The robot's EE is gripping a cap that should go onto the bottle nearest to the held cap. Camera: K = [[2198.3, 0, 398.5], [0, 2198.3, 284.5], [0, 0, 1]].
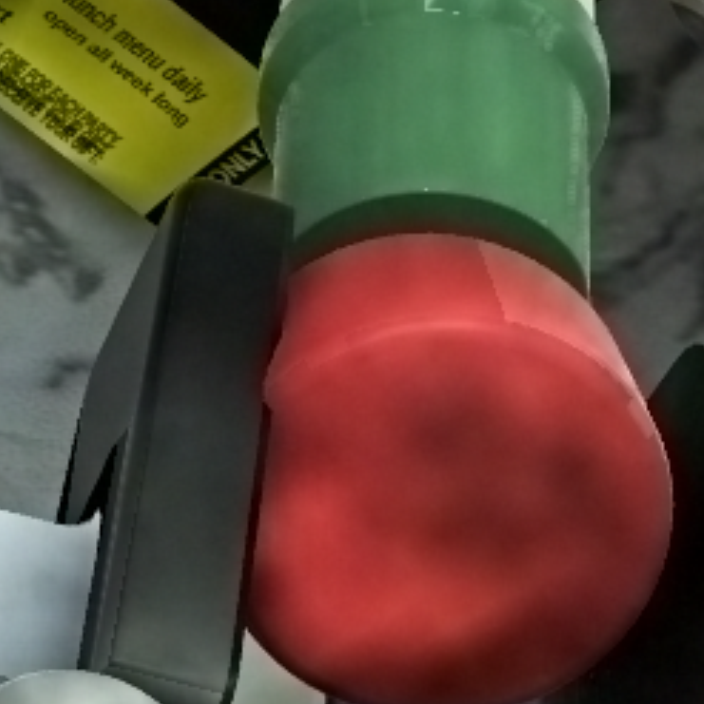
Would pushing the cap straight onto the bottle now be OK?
No. Tilt the cap's rear end 6 degrees left and 25 degrees farther from the camera, pivoting on its leading end. Then push it straight on.
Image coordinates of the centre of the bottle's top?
(427, 309)
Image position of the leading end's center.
(421, 430)
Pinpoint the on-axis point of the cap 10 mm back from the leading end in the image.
(439, 506)
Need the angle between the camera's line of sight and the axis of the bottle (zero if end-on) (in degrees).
47 degrees
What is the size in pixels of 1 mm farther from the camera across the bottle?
10.6
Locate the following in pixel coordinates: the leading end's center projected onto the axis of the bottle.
(426, 433)
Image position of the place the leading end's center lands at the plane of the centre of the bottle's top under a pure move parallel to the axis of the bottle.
(423, 306)
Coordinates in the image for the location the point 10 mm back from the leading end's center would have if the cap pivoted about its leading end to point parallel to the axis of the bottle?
(419, 563)
